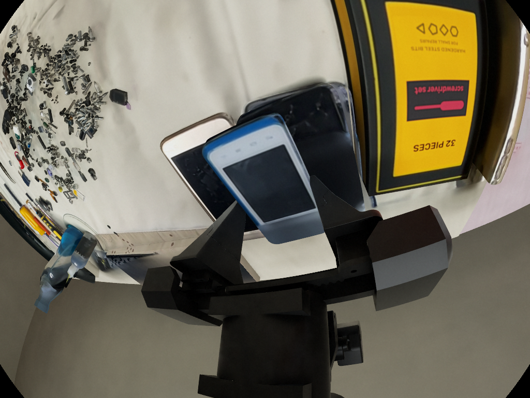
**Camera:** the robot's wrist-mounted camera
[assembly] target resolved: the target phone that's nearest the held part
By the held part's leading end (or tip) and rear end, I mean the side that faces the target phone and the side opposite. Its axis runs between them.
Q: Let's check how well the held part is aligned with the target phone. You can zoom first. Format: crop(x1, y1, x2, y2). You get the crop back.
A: crop(60, 0, 370, 310)
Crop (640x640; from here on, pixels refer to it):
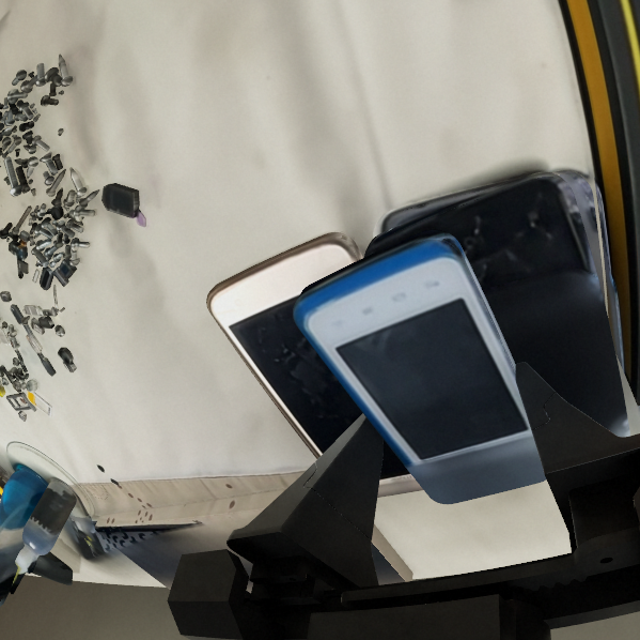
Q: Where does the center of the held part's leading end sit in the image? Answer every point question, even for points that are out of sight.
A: (442, 388)
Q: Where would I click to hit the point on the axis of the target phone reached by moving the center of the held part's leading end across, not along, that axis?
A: (525, 376)
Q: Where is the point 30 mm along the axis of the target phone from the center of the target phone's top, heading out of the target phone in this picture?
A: (531, 419)
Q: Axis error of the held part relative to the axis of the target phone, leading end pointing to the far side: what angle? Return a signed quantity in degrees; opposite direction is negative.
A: 0
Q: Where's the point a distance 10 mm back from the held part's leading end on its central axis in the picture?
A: (442, 405)
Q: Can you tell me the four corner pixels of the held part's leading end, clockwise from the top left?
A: (290, 293), (448, 218), (555, 461), (438, 491)
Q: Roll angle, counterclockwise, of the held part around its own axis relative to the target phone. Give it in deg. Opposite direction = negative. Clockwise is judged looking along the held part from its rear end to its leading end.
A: 1
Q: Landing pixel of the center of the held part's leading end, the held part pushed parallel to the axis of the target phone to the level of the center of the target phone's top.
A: (443, 378)
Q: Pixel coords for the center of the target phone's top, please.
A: (523, 367)
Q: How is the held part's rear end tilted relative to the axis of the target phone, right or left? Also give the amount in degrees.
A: 0°
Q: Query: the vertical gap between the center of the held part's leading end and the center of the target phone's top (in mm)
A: 6.1 mm
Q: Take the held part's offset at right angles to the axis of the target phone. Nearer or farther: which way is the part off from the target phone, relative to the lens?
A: Farther
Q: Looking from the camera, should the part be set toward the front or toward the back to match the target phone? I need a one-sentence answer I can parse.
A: It should be set toward the front.
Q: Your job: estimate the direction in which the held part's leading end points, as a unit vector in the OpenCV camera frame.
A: [0.06, -0.69, 0.72]
